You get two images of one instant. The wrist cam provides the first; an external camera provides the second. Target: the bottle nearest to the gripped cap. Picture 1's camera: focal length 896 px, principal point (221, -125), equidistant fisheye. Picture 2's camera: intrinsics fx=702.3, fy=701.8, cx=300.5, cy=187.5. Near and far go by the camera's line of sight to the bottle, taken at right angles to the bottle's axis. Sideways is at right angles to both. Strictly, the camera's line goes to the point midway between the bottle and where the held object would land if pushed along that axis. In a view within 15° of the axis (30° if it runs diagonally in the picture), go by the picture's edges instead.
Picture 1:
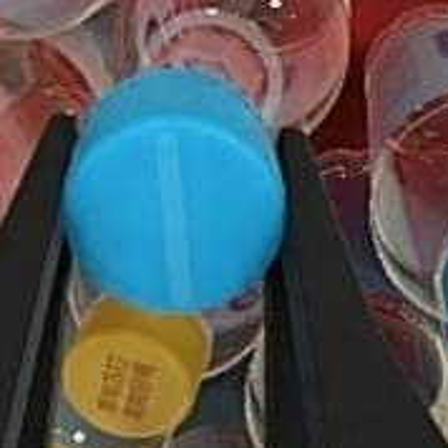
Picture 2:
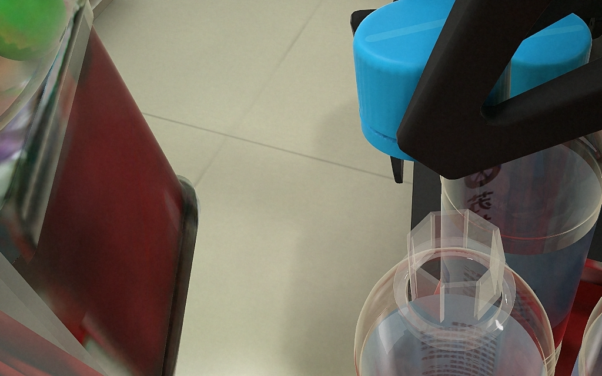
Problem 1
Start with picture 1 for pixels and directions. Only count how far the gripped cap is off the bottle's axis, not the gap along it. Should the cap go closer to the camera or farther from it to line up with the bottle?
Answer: Farther
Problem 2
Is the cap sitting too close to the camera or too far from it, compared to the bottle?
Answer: Too close
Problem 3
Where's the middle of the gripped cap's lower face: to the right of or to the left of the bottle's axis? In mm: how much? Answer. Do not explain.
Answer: Right, 1.9 mm
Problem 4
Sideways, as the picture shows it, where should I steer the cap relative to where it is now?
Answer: Further left
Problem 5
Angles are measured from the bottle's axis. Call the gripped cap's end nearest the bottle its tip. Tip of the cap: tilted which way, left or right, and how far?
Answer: 10° to the left
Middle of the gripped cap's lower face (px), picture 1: (174, 164)
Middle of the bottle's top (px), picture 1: (194, 107)
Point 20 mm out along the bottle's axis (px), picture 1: (174, 140)
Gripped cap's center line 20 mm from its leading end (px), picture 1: (174, 221)
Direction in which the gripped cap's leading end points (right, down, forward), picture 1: [-0.05, -0.05, 1.00]
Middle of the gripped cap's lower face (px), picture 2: (433, 116)
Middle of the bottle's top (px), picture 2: (454, 247)
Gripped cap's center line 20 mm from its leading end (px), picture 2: (430, 27)
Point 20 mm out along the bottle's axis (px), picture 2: (456, 196)
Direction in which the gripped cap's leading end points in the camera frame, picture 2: [0.15, 0.76, 0.63]
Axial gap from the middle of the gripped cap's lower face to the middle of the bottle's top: 42.2 mm
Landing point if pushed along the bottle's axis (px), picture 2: (434, 235)
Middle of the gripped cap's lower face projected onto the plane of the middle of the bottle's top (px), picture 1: (216, 89)
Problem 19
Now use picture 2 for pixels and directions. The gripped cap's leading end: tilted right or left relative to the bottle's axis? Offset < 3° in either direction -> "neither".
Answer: neither
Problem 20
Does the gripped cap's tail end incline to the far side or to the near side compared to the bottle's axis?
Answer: Far side
